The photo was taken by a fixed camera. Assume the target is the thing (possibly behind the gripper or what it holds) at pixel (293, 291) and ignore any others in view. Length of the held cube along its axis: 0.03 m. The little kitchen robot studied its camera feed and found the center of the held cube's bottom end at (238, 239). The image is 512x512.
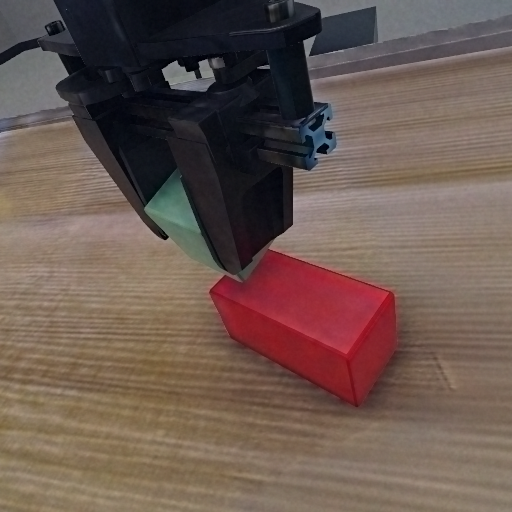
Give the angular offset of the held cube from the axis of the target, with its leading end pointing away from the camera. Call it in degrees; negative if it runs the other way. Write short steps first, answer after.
Leading end at (238, 239)
10 mm back along its center line: (226, 223)
If it were straight, that would be at (231, 218)
The difference has a component of 2.6 px closer to the camera
At about 1.63 px/mm, that's 2.6 / 1.63 = 1.6 mm
Its back end leans asin(1.6 / 10) = 9° that way, so its leading end points farther from the camera
Final answer: 9
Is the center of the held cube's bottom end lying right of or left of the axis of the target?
left
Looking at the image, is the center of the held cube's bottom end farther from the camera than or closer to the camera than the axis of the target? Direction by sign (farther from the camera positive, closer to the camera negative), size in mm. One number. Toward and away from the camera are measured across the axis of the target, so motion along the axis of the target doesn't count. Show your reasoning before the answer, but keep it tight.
Leading end at (238, 239), target at (293, 291)
Gap along the axis ≈ 13.0 mm
Pushed straight on, it lands at (248, 264)
Its miss has a component of 39.3 px farther from the camera
Scale that way ≈ 1.88 px/mm
Offset = 39.3 / 1.88 = 20.9 mm
Final answer: 20.9
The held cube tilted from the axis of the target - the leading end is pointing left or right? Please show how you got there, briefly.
Leading end at (238, 239)
10 mm back along its center line: (226, 223)
If it were straight, that would be at (231, 218)
The difference has a component of 6.0 px left
At about 2.86 px/mm, that's 6.0 / 2.86 = 2.1 mm
Its back end leans asin(2.1 / 10) = 12° that way, so its leading end points right
Final answer: right
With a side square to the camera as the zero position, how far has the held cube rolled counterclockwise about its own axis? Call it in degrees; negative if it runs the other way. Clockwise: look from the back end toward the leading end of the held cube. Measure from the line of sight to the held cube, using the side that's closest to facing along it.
23
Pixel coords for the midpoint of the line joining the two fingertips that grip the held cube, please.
(218, 231)
